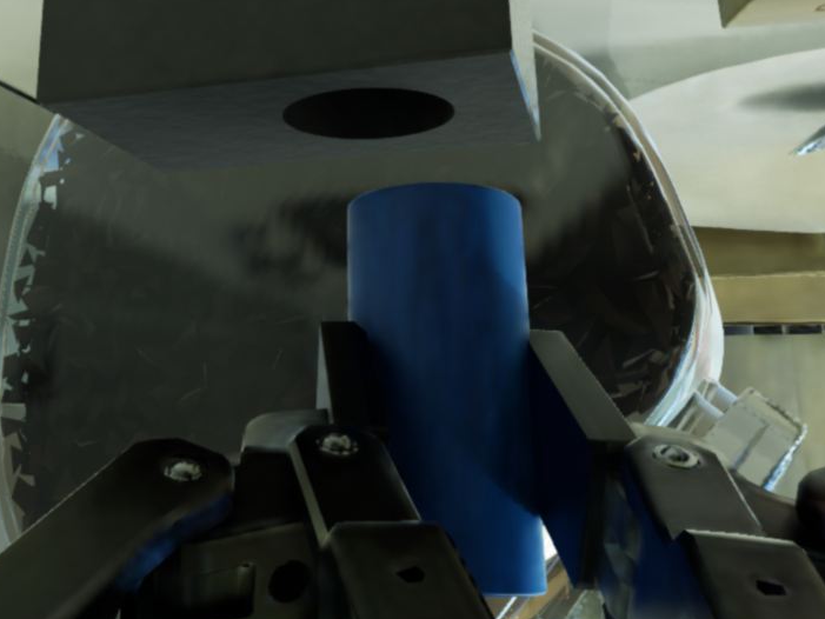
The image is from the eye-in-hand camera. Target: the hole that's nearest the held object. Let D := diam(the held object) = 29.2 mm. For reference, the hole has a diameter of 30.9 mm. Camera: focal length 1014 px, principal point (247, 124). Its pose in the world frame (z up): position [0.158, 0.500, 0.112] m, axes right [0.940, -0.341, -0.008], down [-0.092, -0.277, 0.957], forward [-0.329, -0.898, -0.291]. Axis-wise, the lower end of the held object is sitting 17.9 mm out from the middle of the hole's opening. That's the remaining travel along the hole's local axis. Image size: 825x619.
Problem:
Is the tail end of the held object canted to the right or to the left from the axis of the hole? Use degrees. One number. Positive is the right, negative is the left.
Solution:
-1
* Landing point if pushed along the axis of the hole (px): (428, 107)
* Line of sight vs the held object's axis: 74°
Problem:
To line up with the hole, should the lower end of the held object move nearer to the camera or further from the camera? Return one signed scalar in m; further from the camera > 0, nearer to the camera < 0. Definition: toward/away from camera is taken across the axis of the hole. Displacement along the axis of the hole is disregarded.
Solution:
0.0033
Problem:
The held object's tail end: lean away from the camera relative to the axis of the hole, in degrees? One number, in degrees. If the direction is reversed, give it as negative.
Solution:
-4
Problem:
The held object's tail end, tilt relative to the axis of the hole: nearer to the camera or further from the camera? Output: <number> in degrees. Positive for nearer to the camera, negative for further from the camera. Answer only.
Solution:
4
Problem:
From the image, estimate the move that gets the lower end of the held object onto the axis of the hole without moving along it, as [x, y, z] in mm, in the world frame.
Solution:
[-11.1, -1.2, 0.0]
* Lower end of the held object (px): (432, 207)
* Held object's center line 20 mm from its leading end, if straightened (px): (438, 325)
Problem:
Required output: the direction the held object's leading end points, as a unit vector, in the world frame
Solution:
[0.00, -0.07, -1.00]
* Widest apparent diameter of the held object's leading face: 173 px
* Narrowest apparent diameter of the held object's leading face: 48 px
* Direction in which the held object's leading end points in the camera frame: [0.03, -0.93, 0.36]
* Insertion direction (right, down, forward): [0.01, -0.96, 0.29]
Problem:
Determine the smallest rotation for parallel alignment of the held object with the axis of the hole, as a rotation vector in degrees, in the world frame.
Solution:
[4, 0, 0]
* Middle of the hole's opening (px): (367, 115)
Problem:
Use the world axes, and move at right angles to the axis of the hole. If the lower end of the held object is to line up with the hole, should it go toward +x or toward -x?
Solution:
-x
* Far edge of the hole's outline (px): (371, 139)
